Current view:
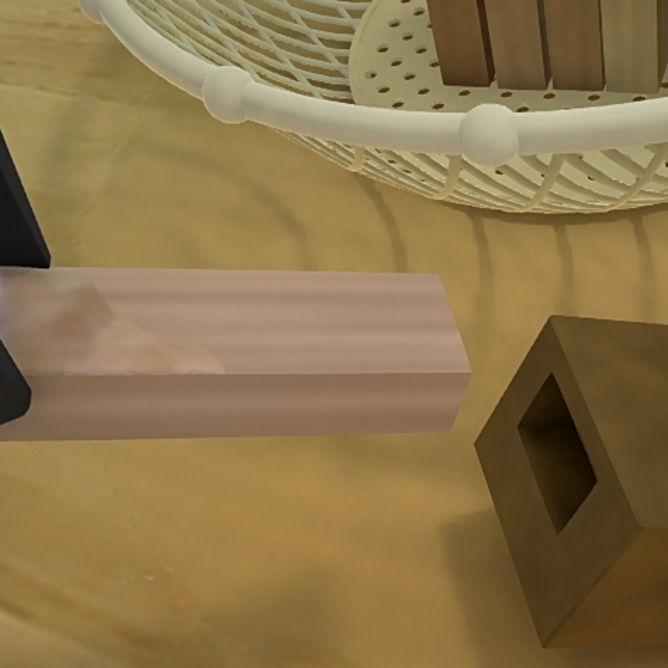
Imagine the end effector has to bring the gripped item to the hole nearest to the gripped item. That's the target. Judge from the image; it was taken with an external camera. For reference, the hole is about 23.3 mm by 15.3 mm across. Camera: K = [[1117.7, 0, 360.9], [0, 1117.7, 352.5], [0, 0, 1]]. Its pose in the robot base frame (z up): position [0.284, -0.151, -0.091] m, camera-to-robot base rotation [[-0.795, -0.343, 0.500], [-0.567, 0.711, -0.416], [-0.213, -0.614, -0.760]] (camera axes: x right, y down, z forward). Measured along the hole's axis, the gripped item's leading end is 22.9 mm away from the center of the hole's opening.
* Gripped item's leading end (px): [445, 351]
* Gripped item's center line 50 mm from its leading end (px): [116, 352]
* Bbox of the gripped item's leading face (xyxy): [420, 273, 474, 432]
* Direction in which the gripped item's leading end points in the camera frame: [0.96, 0.00, 0.27]
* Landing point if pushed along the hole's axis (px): [573, 360]

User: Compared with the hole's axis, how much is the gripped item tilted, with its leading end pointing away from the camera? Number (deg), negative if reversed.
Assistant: -5.6

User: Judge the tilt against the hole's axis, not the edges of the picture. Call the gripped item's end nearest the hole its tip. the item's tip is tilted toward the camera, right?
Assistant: yes

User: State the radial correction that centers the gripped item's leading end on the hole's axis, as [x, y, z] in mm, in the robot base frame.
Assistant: [-1.5, 10.7, -11.6]

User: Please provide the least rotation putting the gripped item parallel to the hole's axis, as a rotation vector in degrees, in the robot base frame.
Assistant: [4, -5, 1]

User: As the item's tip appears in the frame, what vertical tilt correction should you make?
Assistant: Tip tilted down

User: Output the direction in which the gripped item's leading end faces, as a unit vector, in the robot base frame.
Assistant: [-0.63, -0.66, -0.41]

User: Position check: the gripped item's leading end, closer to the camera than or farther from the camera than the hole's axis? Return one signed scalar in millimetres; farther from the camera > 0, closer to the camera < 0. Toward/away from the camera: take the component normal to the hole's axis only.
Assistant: -5

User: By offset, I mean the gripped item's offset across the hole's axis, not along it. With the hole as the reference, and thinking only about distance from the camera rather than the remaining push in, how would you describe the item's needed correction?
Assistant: Further from the camera
